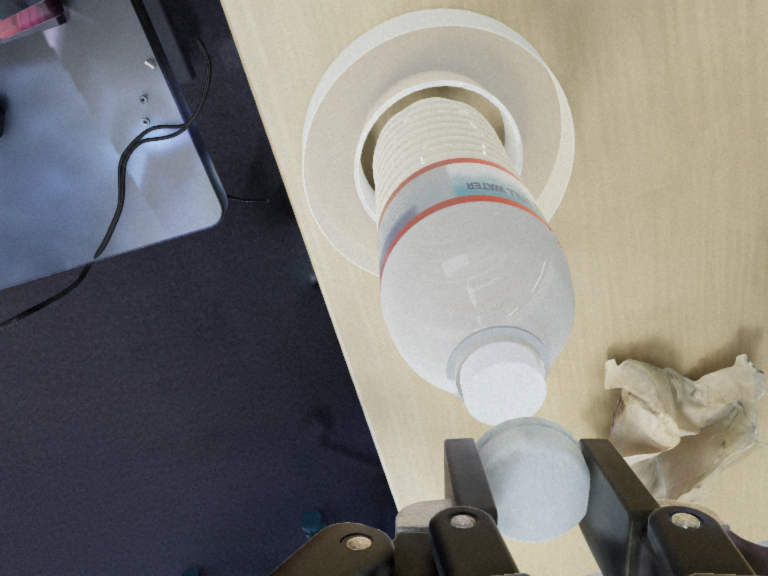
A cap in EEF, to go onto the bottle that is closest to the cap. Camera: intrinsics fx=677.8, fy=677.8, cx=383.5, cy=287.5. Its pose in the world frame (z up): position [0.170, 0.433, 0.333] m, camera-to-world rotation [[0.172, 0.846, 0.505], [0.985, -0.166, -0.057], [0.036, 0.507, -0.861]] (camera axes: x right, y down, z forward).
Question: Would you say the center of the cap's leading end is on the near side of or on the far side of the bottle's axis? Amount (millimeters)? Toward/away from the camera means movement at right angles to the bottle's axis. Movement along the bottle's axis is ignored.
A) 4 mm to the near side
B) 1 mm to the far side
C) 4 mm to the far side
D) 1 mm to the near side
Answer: C

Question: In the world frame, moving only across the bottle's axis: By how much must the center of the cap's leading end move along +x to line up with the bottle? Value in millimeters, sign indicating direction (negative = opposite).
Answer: -4

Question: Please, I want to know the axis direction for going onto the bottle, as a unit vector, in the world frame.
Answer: [0.00, 0.00, -1.00]

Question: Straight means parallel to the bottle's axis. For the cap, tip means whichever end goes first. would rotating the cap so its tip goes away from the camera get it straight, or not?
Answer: no
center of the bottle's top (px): (505, 395)
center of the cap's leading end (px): (525, 467)
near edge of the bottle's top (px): (496, 363)
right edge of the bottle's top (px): (546, 384)
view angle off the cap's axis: 35°
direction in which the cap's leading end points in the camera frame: [0.02, -0.33, 0.94]
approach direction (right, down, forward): [-0.04, -0.51, 0.86]
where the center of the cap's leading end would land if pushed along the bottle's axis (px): (507, 406)
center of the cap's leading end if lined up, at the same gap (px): (523, 456)
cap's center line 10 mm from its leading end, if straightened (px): (534, 499)
